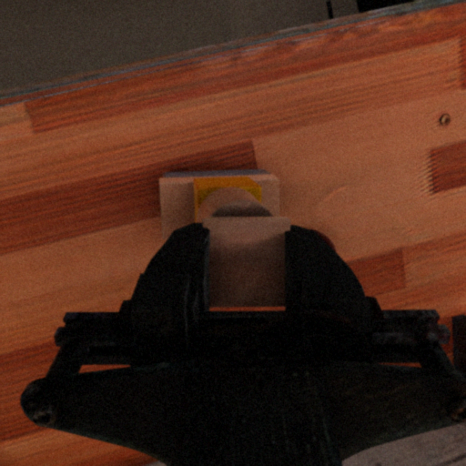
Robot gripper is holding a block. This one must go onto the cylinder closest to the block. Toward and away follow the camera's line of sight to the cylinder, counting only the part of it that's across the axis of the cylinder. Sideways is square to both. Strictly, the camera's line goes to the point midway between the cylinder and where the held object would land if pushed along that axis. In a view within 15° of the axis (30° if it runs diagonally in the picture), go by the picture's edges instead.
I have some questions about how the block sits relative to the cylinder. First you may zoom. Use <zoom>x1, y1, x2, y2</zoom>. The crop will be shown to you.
<zoom>110, 160, 310, 360</zoom>
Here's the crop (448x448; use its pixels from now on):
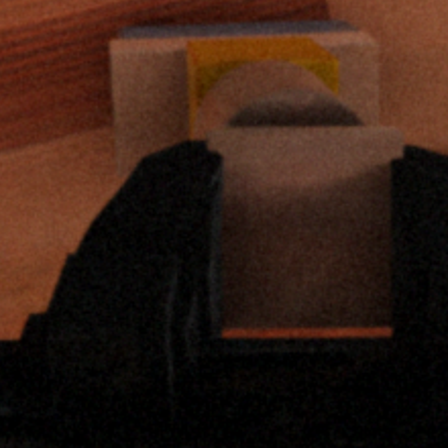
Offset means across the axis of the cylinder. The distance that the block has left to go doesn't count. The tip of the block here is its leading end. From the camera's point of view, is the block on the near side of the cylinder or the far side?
The far side.
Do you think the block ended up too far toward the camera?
No
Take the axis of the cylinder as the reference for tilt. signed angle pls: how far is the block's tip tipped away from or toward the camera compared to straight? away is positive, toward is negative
+14°
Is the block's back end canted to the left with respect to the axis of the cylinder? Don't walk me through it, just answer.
Yes
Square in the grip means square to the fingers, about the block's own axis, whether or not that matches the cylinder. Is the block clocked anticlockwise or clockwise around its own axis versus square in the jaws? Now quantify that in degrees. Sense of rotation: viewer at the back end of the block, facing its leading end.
0°
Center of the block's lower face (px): (304, 217)
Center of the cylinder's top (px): (293, 176)
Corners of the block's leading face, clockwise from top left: (212, 127), (394, 125), (393, 306), (215, 307)
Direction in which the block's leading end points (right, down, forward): [0.01, -0.09, 1.00]
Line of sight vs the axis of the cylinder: 19°
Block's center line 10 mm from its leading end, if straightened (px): (315, 238)
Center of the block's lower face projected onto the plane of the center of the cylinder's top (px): (298, 206)
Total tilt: 14°
